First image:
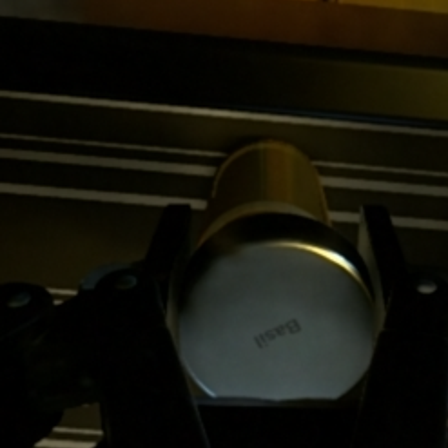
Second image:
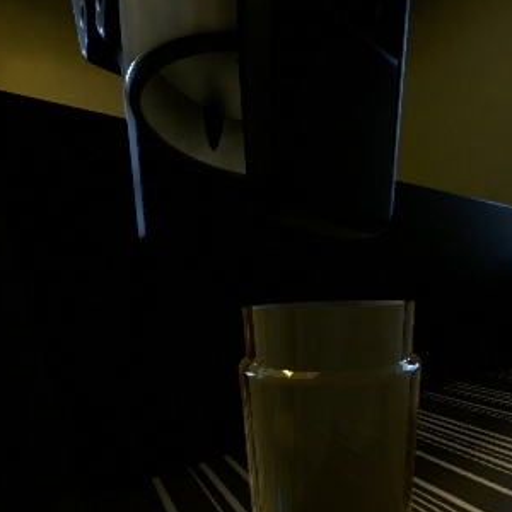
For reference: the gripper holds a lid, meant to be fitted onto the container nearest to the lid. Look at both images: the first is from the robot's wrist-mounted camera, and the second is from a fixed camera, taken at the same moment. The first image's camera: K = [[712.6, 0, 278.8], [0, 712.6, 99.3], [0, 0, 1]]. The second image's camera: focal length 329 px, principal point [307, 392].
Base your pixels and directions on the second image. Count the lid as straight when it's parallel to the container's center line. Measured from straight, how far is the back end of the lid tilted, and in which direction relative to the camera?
4°, away from the camera
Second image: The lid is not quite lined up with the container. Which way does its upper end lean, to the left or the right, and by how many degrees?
To the right, 4°
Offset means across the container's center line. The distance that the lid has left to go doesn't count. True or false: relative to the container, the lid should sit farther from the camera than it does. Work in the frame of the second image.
True
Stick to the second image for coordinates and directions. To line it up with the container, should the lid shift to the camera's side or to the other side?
the other side
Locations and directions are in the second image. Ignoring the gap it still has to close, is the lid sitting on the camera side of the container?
Yes
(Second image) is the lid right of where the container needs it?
no
